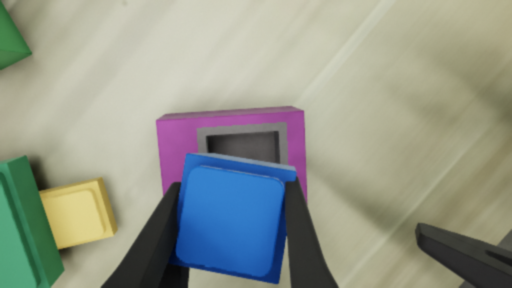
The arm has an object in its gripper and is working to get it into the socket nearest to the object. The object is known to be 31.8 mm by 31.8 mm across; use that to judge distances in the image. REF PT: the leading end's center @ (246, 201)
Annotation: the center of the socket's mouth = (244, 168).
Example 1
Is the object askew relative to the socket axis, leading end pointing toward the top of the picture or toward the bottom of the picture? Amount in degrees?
10.7 degrees down
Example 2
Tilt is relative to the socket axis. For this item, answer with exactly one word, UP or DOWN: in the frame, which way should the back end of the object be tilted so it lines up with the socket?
DOWN
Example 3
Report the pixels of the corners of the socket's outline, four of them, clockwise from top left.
(205, 135), (278, 130), (281, 200), (211, 206)
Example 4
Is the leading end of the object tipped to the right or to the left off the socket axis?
right
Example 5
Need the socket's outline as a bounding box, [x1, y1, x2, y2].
[205, 130, 281, 206]
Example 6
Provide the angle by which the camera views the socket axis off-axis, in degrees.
13.5
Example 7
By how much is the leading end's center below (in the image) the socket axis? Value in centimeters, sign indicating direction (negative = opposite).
+0.3
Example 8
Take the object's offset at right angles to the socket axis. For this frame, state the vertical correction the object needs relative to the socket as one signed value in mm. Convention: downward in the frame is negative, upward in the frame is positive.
+3 mm
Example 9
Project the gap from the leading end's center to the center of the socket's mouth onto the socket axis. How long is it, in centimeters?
Unclear from nearly end-on: roughly 2.6 to 4.6 cm. A look from the side would settle it.
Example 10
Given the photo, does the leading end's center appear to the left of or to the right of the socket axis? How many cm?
0.2 cm left
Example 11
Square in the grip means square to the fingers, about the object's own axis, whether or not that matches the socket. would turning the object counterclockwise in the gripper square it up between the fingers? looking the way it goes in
yes
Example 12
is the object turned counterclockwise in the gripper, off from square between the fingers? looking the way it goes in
no
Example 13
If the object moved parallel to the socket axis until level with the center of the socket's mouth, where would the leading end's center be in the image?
(241, 175)
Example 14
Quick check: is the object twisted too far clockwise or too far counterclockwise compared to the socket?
clockwise
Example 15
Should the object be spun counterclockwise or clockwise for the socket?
Counterclockwise
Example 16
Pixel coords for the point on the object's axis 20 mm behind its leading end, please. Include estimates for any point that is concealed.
(239, 208)
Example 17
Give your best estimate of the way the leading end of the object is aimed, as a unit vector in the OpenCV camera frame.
[0.09, 0.02, 1.00]
